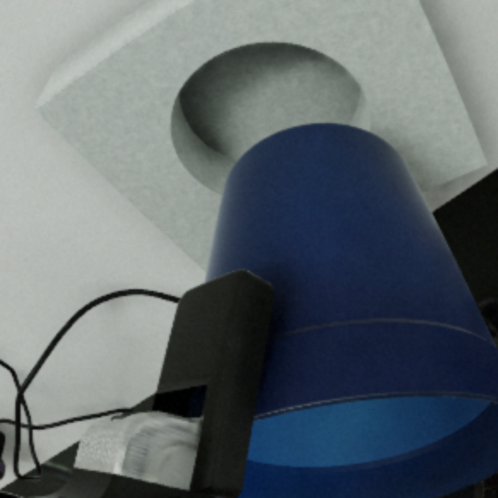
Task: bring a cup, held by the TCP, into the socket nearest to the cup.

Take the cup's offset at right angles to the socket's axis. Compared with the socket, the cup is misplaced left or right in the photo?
Right
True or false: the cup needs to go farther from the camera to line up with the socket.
False
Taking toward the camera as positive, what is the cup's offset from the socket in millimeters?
-12.7 mm
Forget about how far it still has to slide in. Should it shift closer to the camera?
Yes
